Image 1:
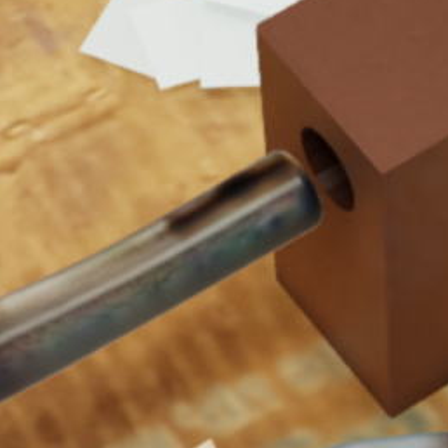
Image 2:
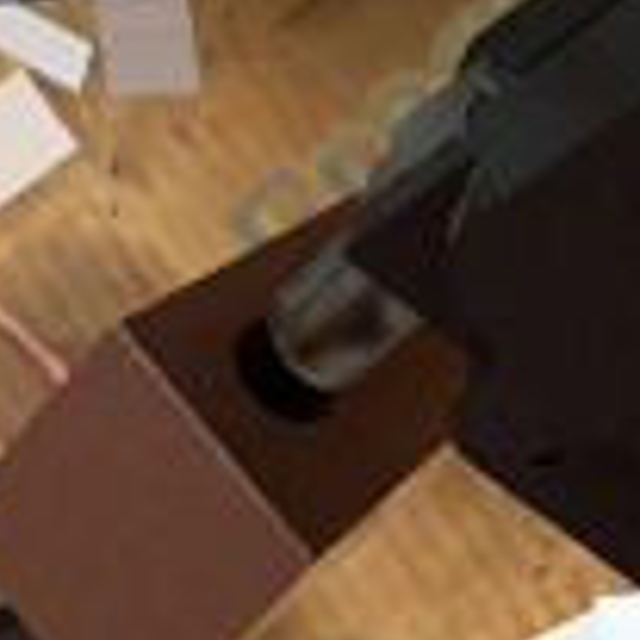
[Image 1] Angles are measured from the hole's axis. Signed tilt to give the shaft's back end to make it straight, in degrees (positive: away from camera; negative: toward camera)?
-3°
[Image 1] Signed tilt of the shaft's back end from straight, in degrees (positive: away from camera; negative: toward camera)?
+3°
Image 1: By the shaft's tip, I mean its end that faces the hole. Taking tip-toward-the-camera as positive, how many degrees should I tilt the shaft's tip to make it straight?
-3 degrees
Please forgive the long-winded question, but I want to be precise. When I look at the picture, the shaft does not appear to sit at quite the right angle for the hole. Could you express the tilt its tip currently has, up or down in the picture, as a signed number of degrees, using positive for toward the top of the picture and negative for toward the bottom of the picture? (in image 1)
-3°
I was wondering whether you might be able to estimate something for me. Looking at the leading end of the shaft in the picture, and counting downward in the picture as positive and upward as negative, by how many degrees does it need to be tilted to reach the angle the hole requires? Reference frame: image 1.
-3°
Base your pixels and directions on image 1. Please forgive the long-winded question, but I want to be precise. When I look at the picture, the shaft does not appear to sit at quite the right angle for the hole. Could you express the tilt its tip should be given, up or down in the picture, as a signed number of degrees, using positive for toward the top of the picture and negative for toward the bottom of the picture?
+3°
